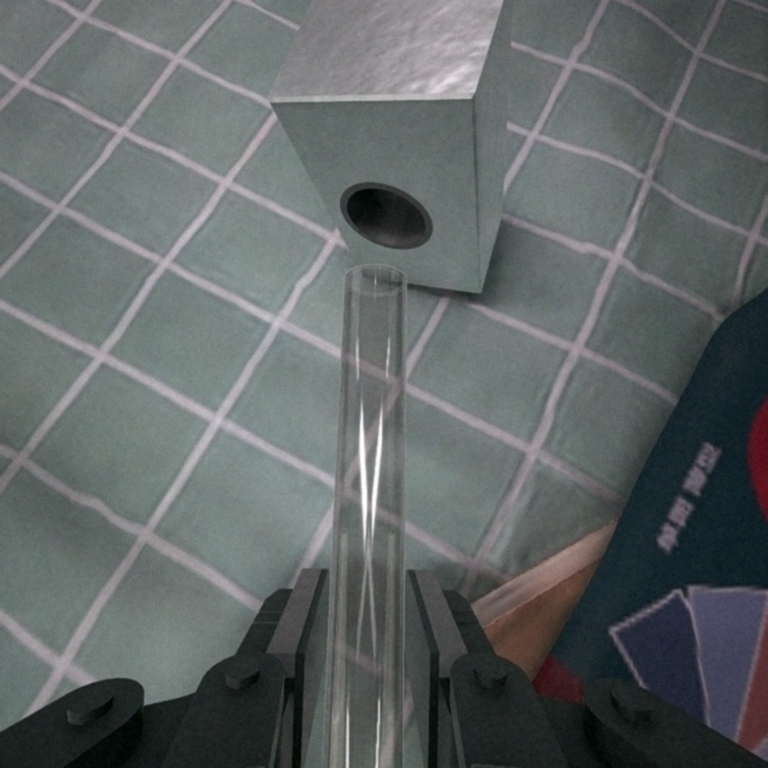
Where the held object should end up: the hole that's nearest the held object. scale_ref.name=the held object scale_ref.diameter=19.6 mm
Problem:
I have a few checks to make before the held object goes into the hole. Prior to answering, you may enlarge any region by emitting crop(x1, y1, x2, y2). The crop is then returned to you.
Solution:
crop(170, 130, 610, 570)
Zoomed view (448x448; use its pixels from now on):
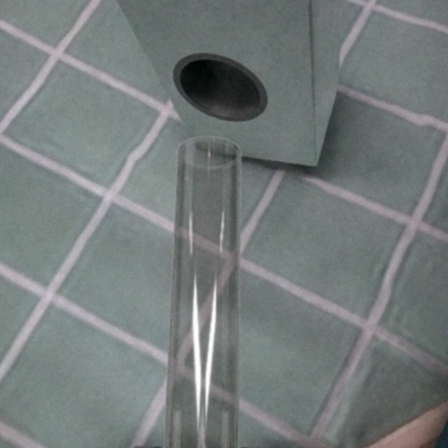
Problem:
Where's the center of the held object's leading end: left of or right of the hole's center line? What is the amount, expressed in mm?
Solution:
right, 2.7 mm
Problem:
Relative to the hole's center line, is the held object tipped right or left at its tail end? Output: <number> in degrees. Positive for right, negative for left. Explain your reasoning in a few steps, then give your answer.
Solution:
Leading end at [209, 152]
50 mm back along its center line: [204, 321]
If it were straight, that would be at [154, 313]
The difference has a component of 49.5 px right
At about 3.69 px/mm, that's 49.5 / 3.69 = 13.4 mm
Its tail end leans asin(13.4 / 50) = 16° that way, so its leading end points left
Final answer: 16
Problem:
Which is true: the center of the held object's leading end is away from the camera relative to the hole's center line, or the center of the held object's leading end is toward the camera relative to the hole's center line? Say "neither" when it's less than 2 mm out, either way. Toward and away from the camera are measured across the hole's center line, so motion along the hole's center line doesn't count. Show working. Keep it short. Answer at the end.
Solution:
Leading end at [209, 152], hole at [219, 91]
Gap along the axis ≈ 11.8 mm
Pushed straight in, it lands at [220, 118]
Its miss has a component of 25.1 px away from the camera
Scale that way ≈ 1.99 px/mm
Offset = 25.1 / 1.99 = 12.6 mm
Final answer: away
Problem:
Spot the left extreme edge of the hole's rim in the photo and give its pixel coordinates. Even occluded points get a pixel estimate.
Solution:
[180, 75]
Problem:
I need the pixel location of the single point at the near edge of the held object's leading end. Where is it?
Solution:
[214, 135]
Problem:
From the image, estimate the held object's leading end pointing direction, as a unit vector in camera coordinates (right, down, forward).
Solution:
[0.02, -0.97, 0.22]
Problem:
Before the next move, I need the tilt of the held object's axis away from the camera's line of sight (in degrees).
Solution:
62°
